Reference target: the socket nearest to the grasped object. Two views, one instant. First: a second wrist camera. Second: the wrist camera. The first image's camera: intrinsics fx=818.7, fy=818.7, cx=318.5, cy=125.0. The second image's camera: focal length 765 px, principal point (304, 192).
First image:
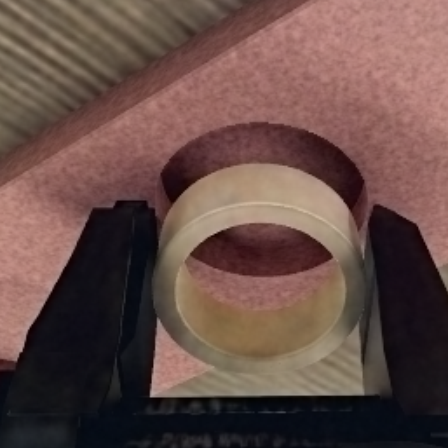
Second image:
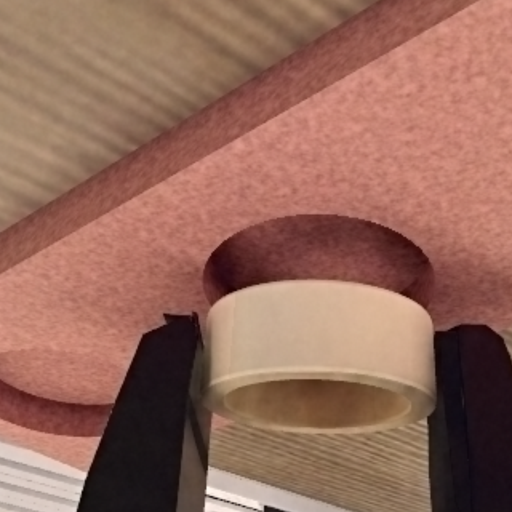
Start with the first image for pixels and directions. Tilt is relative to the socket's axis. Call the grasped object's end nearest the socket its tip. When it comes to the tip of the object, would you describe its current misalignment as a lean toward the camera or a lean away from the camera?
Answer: Away

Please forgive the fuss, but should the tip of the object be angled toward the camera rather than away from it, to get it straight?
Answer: Yes

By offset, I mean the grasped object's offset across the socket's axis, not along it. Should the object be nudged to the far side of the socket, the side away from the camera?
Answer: No
